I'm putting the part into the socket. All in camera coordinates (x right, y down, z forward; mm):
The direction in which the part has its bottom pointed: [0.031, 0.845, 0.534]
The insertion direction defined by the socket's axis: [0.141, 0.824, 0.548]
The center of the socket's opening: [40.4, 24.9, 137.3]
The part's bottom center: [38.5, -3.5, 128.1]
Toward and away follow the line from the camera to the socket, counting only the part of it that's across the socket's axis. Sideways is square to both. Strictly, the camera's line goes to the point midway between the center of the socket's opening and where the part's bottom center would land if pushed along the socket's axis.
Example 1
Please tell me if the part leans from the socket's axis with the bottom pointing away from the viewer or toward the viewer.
toward
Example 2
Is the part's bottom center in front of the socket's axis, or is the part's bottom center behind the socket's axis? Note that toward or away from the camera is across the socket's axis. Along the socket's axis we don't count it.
behind
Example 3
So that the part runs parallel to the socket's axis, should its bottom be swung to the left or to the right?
right
